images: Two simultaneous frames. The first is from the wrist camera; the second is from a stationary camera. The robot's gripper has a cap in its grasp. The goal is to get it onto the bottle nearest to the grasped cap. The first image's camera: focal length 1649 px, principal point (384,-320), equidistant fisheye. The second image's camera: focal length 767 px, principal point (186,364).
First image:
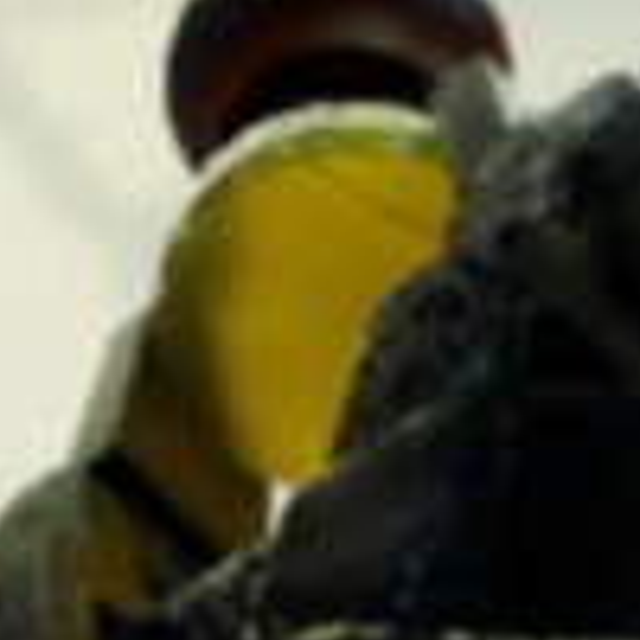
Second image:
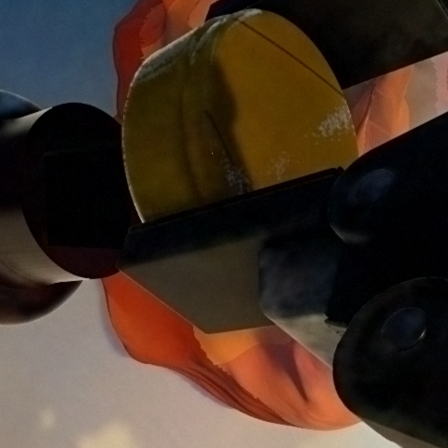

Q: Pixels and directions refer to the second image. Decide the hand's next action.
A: Tilt the cap's rear end 6 deg down in the image, pivoting on its leading end. Then guide it straight on.
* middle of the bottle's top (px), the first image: (342,167)
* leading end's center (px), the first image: (351,276)
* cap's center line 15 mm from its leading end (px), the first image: (356,329)
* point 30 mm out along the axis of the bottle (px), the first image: (347,273)
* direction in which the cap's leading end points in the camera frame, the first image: [-0.05, -0.01, 1.00]
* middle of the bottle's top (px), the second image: (90,192)
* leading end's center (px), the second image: (213,168)
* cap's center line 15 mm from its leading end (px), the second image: (287,143)
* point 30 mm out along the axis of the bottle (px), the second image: (210,167)
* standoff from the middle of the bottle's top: 30.1 mm
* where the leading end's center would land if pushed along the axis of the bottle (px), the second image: (92,193)
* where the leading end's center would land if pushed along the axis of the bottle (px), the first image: (346,169)
